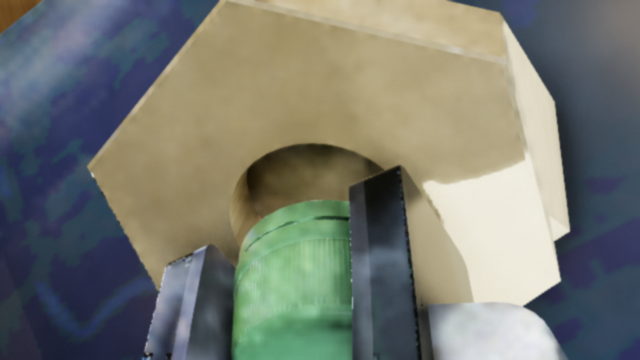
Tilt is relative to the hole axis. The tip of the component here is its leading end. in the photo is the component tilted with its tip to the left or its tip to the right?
left
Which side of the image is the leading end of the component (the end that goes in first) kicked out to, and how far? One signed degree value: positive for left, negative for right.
12°
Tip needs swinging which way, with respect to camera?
Away from the camera.
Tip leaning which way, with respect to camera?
Toward the camera.
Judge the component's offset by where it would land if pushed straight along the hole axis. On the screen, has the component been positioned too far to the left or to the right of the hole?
It has been positioned too far to the right.
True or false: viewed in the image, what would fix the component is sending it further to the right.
False
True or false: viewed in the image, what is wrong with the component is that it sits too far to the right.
True
